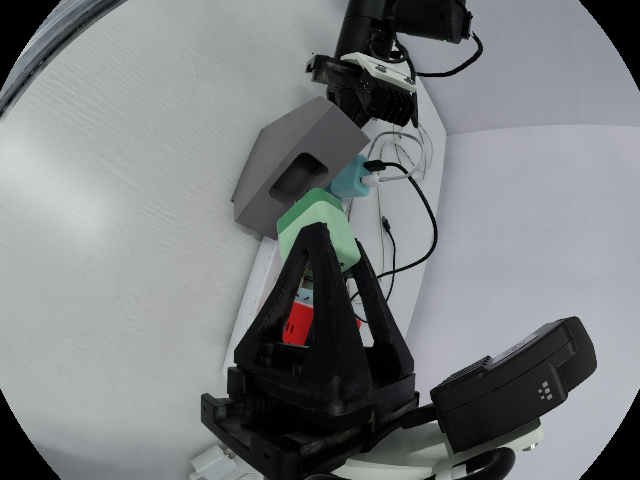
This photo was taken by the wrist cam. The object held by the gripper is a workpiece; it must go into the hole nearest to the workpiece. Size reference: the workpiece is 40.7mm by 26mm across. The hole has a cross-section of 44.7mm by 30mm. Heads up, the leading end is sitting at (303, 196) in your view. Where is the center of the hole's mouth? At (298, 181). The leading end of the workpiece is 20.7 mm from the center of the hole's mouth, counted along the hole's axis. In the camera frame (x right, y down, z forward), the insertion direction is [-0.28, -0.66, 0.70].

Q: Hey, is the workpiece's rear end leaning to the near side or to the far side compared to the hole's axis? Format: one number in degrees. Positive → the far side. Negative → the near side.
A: 7
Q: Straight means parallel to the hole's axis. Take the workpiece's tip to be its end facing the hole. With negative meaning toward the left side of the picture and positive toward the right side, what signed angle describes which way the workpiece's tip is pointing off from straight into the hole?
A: +6°
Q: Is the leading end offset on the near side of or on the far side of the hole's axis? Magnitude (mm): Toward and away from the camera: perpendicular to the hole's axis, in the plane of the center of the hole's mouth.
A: near side, 0.2 mm
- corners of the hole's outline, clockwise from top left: (303, 149), (331, 170), (294, 210), (265, 193)
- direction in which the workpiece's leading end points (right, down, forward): [-0.21, -0.78, 0.60]
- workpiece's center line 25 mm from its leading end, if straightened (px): (313, 217)
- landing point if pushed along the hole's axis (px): (297, 182)
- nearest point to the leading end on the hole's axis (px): (305, 196)
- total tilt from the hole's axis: 9°
